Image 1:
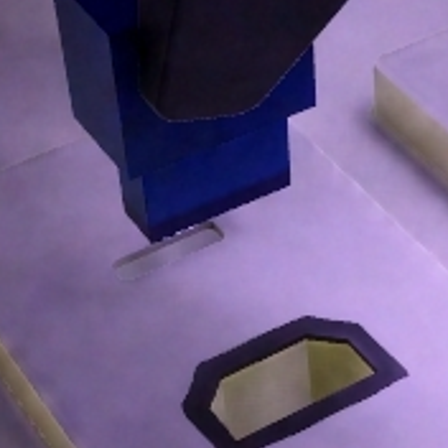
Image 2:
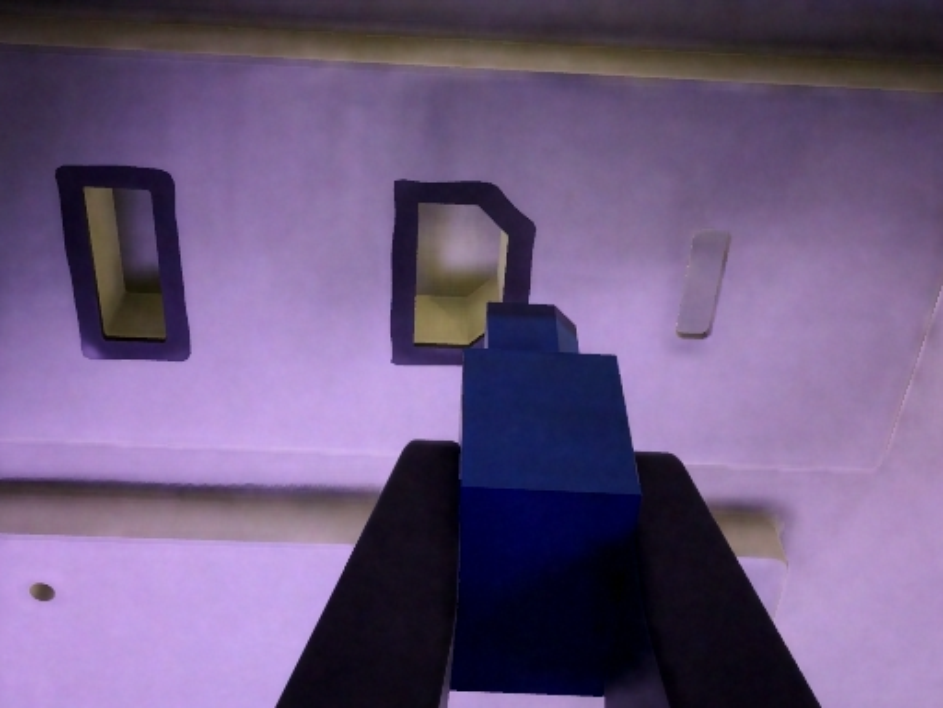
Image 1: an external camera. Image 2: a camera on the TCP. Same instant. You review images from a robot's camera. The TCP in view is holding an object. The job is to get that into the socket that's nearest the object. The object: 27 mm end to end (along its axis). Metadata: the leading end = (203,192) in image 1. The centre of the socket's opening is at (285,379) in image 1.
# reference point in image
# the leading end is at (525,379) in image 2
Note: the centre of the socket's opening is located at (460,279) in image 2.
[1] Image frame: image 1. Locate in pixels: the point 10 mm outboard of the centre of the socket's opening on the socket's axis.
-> (278,314)
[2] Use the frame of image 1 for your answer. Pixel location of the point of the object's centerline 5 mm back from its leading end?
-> (199,154)
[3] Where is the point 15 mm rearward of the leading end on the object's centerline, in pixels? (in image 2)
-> (531,490)
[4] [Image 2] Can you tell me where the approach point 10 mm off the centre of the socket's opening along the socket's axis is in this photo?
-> (461,327)
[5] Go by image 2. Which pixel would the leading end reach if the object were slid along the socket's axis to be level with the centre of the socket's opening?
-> (511,246)
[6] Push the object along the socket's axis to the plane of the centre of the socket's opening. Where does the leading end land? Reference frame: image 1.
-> (228,367)
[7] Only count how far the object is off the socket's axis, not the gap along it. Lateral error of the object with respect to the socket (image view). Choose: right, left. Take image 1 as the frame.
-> Left
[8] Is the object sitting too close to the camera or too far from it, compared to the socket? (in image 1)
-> Too far
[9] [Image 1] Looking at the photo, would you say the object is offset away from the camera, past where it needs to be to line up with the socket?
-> Yes
